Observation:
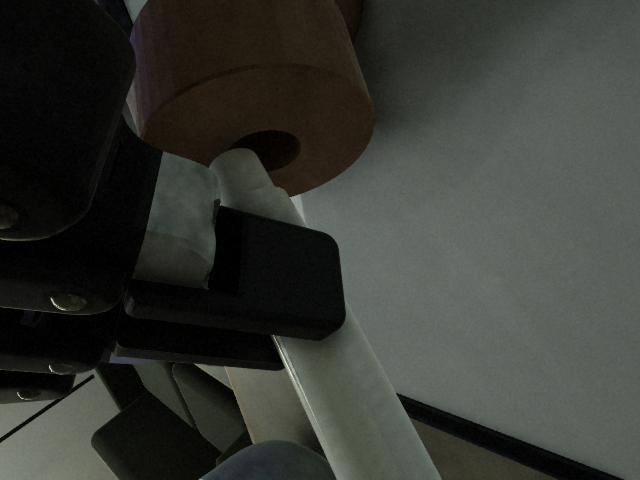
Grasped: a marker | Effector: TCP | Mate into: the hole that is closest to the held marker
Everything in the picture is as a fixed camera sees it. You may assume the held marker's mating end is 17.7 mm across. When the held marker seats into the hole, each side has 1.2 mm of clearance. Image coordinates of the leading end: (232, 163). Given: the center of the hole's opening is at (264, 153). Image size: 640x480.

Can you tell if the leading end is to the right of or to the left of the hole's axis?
Left

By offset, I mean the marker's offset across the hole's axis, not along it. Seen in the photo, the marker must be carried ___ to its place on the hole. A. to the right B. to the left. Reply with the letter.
A

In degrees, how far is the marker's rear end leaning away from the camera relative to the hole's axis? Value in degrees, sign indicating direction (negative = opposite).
-2

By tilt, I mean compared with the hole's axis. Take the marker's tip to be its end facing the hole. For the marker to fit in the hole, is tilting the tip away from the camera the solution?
No

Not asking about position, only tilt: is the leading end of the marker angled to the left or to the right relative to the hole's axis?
Left

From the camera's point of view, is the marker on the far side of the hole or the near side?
The near side

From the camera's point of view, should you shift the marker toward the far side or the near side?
The far side
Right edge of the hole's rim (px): (301, 147)
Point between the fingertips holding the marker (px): (310, 302)
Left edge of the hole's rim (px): (227, 159)
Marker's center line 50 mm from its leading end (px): (322, 344)
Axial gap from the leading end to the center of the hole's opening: 4 mm
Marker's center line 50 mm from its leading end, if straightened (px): (268, 365)
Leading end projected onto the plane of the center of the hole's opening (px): (229, 149)
